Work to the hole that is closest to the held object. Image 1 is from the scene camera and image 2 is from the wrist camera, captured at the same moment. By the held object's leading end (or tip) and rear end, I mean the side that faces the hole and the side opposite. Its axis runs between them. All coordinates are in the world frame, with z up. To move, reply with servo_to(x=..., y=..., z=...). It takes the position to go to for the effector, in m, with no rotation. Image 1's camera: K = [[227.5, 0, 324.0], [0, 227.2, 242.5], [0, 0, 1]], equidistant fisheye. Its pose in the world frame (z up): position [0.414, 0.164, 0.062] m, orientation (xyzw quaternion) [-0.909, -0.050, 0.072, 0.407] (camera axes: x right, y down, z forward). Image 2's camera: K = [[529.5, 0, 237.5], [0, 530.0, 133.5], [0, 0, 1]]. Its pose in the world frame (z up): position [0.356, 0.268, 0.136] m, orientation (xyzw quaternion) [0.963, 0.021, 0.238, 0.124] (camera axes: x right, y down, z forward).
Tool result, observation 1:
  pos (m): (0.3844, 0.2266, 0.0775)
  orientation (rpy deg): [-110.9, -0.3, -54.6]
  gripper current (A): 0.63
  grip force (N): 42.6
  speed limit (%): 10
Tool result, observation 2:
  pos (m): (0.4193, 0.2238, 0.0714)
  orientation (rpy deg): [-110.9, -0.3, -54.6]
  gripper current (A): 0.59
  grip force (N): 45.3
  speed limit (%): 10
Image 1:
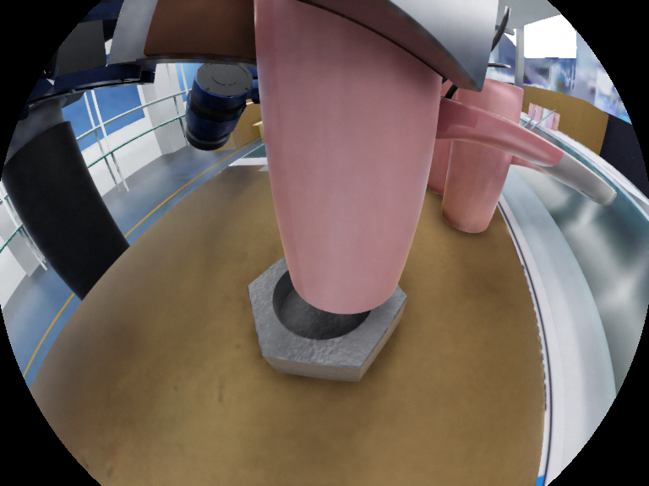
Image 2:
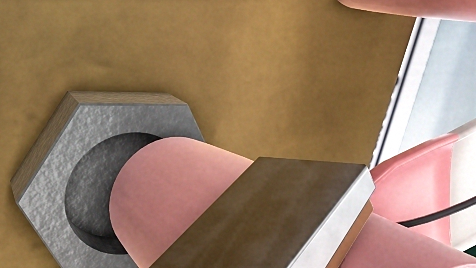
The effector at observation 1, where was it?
(0.3844, 0.2266, 0.0775)

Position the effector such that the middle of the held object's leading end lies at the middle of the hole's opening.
servo_to(x=0.4111, y=0.2217, z=0.0610)

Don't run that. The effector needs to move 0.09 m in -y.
servo_to(x=0.4193, y=0.1338, z=0.0714)
